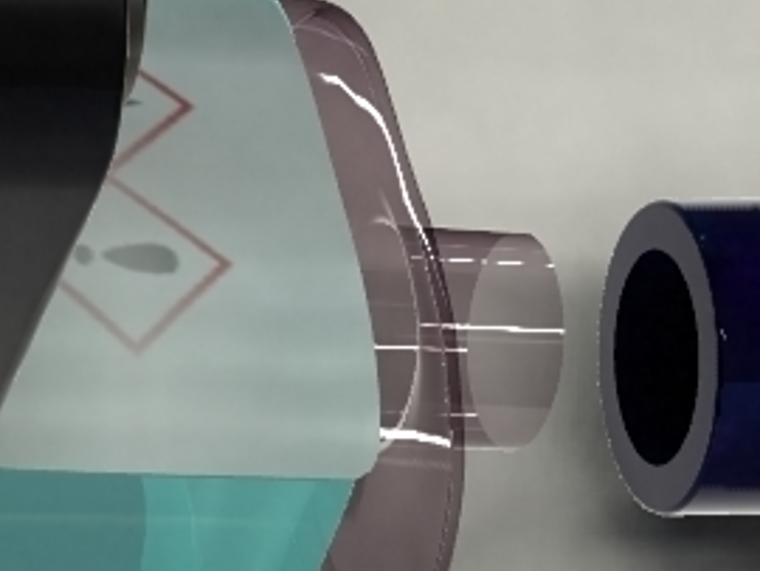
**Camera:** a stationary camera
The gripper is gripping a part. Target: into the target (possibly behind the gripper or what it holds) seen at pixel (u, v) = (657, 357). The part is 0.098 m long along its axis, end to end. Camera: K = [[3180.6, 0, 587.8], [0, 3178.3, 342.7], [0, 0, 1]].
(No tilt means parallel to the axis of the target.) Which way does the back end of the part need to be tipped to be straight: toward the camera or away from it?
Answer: The back end needs to be tipped away from the camera.

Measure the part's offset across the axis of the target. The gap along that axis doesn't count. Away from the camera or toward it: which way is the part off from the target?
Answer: toward

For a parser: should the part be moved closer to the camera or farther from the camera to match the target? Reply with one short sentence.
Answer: It should be moved farther from the camera.

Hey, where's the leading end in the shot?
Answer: (513, 340)

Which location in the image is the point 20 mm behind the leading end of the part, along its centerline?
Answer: (239, 329)

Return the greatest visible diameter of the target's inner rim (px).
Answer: 217 px

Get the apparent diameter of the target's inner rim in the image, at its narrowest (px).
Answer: 89 px

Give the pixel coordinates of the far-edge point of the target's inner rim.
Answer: (613, 357)

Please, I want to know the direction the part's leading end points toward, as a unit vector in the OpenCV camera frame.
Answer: [0.89, 0.04, 0.46]

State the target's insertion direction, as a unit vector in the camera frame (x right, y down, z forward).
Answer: [0.92, -0.02, 0.39]

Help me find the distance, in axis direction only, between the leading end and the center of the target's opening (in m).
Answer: 0.011 m

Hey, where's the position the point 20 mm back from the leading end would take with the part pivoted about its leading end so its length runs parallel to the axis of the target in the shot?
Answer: (231, 345)

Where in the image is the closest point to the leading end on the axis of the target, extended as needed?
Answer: (507, 360)

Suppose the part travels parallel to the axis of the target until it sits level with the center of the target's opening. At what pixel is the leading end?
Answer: (663, 338)
